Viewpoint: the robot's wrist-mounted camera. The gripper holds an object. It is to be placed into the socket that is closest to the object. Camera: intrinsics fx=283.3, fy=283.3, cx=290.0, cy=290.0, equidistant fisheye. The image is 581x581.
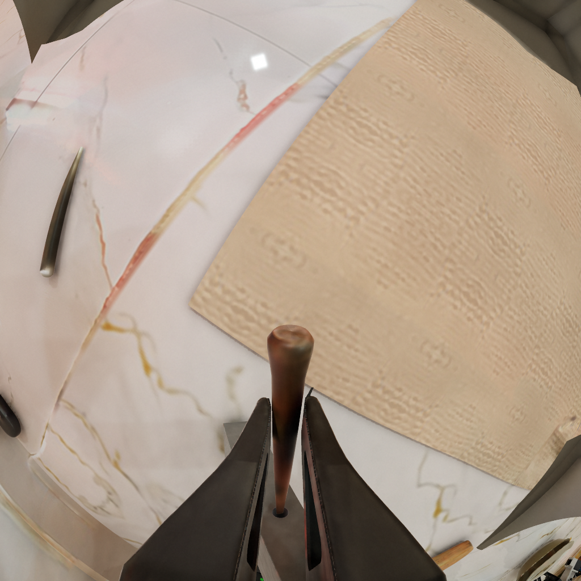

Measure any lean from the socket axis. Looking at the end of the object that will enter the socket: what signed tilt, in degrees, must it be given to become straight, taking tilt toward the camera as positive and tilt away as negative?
11.9°
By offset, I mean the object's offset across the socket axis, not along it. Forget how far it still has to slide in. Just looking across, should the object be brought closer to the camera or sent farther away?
farther away
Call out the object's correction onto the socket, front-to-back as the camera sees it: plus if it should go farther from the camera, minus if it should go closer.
+2.2 mm
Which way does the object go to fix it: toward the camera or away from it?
Away from the camera, 2.2 mm.
